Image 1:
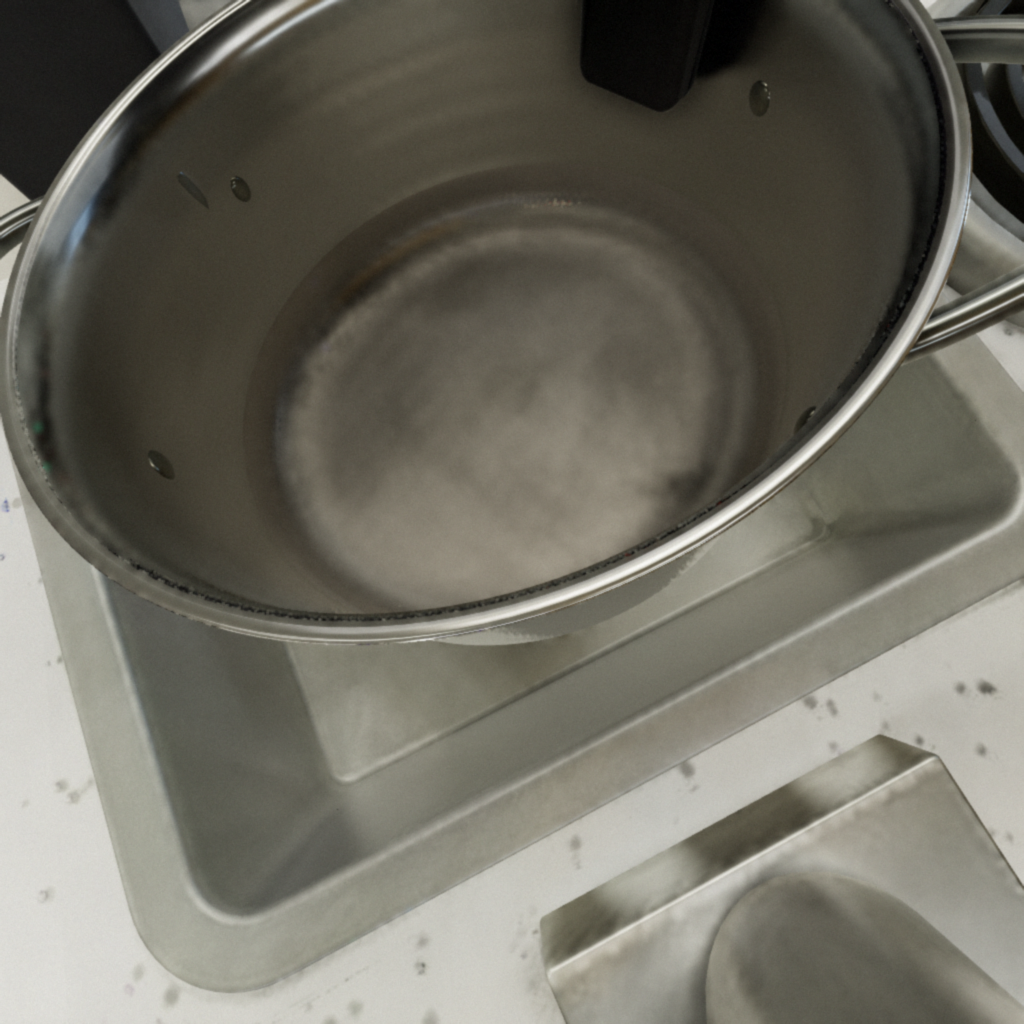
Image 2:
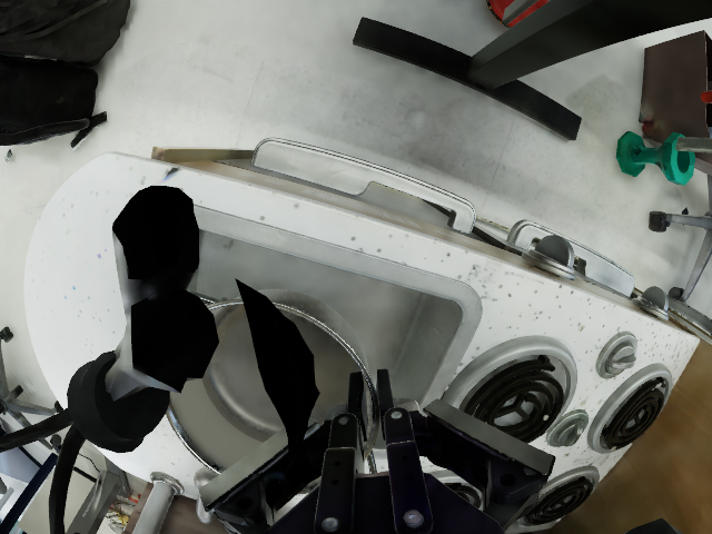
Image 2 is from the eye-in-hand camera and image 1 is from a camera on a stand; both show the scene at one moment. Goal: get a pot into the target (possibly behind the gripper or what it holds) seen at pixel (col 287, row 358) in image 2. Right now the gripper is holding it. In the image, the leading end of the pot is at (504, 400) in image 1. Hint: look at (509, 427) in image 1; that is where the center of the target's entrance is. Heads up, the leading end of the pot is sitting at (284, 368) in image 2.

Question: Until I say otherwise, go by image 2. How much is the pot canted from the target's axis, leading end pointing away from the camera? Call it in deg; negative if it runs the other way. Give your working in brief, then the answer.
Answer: If it were straight, the pot would be seen about 38° from end-on
It's seen about 28° from end-on
Its tail end leans 38 - 28 = 10° towards the camera, so its leading end points away from the camera
=> 10

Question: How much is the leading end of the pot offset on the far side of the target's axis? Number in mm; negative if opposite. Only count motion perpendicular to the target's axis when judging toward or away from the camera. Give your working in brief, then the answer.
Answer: Image 2: leading end at (284, 368), target at (287, 358)
Image 1: leading end at (504, 400), target at (509, 427)
Let g be the gap along the axis, d the offset away from image 2's camera, and s the offset to the right in image 2
s ≈ -0.4 mm
In image 2 it looks 7.3 mm out along the axis: 0.59 g + 0.81 d = 7.3
In image 1 it looks 6.6 mm out along the axis: 0.39 g - 0.86 d + 0.32 s = 6.6
Solving: g = 14.2 mm, d = -1.4 mm
=> -1.4

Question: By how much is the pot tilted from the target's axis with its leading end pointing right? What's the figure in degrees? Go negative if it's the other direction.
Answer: 6

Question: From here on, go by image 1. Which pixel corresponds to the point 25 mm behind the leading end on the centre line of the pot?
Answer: (478, 332)

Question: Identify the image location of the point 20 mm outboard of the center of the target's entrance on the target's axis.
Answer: (506, 393)

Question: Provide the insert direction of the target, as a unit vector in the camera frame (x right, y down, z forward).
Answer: [0.03, 0.24, 0.97]

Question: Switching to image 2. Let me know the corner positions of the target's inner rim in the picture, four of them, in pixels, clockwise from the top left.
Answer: (159, 217), (469, 304), (393, 452), (153, 388)

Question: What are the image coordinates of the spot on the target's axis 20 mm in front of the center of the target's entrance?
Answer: (283, 374)

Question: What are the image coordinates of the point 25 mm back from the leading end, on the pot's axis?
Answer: (275, 384)

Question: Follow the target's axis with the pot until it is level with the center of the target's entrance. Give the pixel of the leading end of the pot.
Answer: (287, 357)

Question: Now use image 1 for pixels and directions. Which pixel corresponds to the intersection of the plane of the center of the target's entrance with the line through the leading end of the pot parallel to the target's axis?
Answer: (506, 423)
